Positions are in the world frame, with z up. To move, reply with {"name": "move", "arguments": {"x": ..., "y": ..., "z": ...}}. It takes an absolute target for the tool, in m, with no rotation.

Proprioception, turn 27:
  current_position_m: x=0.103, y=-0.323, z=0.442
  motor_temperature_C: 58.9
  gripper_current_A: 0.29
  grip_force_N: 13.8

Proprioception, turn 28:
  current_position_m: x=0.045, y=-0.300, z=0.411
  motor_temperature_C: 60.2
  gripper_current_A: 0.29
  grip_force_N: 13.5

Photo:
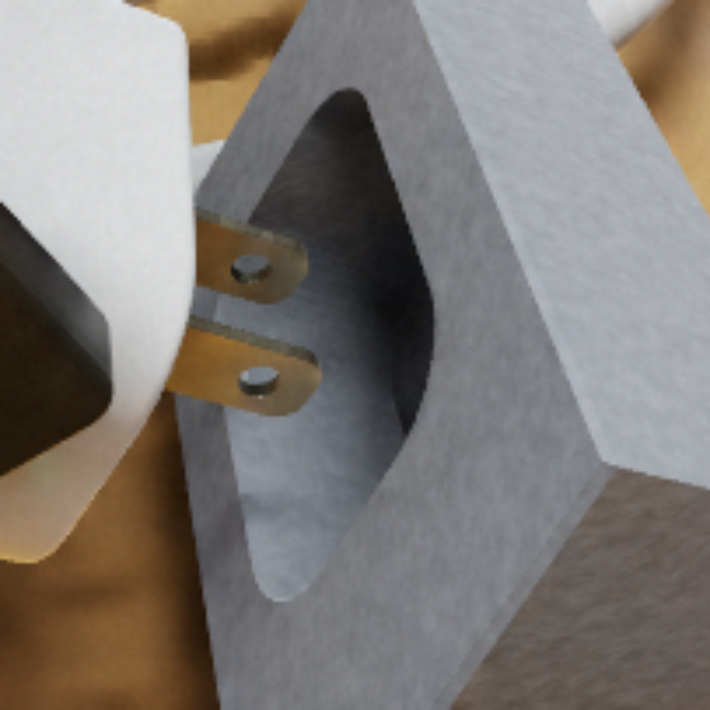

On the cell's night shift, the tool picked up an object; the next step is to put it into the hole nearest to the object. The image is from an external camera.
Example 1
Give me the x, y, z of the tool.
x=0.045, y=-0.300, z=0.411
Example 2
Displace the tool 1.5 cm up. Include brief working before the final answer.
Now at x=0.045, y=-0.300, z=0.411
Move by x=0.000, y=0.000, z=0.015
x: 0.045 + 0.000 = 0.045
y: -0.300 + 0.000 = -0.300
z: 0.411 + 0.015 = 0.426
Answer: {"name": "move", "arguments": {"x": 0.045, "y": -0.300, "z": 0.426}}
